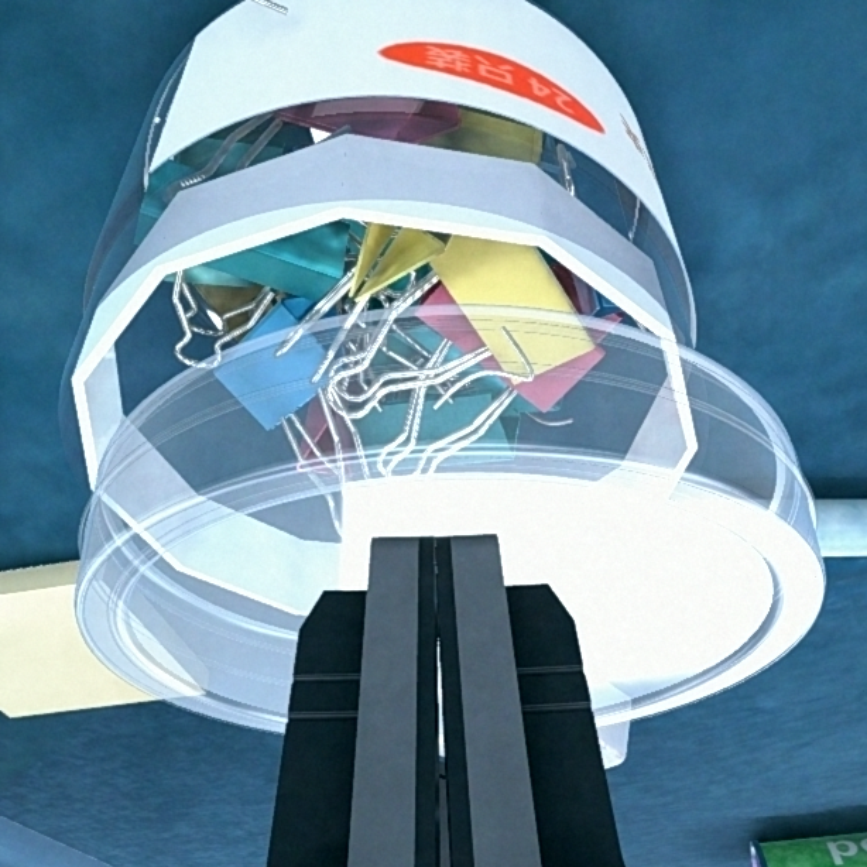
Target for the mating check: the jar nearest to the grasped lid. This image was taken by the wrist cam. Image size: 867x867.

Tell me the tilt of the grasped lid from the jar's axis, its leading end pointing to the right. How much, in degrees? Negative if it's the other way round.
0
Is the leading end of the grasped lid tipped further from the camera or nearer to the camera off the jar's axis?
Nearer
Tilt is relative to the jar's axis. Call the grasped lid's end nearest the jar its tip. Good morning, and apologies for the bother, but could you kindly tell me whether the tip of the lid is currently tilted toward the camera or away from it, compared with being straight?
Toward
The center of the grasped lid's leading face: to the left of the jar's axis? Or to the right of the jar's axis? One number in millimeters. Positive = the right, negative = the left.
9
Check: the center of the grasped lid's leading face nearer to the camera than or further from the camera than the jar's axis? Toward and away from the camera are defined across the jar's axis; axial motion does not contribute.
Further
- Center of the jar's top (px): x=390, y=469
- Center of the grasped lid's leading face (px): x=448, y=529
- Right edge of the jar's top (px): x=690, y=466
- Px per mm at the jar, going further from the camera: 4.2
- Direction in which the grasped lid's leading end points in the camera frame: [-0.03, -0.83, 0.55]
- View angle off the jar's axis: 50°
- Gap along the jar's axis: 7 mm
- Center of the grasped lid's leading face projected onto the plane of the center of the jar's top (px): x=447, y=491
